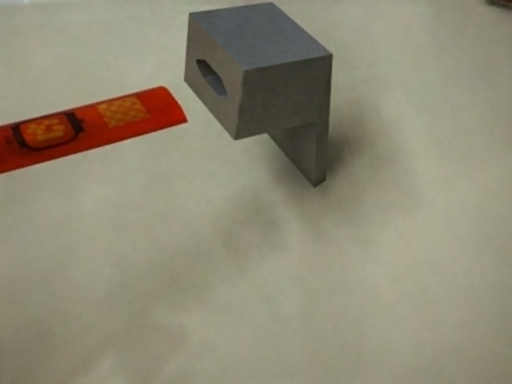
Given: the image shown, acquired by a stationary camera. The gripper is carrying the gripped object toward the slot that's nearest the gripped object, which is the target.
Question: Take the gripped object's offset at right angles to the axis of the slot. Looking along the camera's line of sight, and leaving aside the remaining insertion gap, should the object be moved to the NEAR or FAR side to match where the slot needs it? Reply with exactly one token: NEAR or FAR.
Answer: NEAR
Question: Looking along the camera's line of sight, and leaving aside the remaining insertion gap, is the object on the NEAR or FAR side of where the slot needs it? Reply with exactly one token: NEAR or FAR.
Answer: FAR
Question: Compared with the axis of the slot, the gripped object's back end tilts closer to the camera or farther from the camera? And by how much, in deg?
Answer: Farther, 3°
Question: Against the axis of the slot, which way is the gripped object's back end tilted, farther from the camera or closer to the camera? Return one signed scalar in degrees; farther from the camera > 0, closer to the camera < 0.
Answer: +3
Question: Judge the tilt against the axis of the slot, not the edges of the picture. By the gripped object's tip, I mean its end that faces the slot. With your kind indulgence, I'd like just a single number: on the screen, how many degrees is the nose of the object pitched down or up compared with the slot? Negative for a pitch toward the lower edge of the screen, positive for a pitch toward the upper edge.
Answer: +3°
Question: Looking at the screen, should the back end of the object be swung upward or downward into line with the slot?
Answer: upward
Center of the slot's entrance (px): [211, 77]
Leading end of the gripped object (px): [174, 102]
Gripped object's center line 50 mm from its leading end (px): [26, 141]
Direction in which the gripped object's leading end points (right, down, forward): [0.87, -0.30, 0.41]
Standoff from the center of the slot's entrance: 14 mm
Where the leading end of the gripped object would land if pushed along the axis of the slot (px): [210, 95]
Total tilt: 4°
